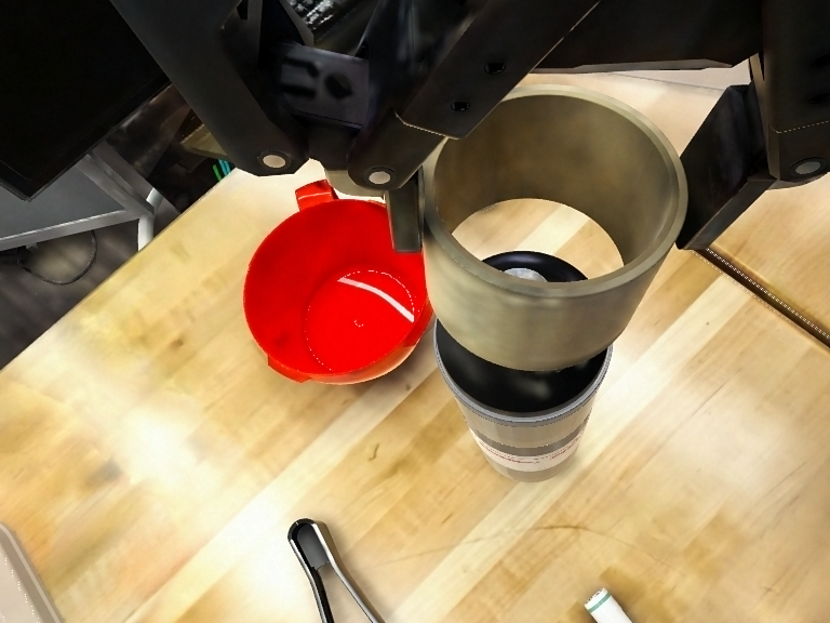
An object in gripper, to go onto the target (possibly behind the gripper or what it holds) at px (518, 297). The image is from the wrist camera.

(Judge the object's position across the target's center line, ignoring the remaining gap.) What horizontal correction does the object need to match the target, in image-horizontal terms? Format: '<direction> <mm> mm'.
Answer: left 4.0 mm

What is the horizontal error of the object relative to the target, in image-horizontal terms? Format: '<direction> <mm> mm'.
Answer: right 4.0 mm

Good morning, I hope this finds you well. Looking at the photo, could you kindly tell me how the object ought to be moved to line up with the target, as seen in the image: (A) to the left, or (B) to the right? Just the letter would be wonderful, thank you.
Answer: A

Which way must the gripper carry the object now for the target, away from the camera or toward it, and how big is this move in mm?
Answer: Away from the camera, 3.4 mm.

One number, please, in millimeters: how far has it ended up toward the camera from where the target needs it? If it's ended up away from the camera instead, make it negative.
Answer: +3.4 mm

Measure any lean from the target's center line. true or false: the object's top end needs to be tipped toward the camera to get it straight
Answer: true

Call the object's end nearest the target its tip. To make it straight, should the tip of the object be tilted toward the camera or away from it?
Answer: The tip should be tilted 6° away from the camera.

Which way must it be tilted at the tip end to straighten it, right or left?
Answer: right

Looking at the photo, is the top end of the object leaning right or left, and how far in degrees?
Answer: Right, 6°

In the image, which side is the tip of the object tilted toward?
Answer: Left
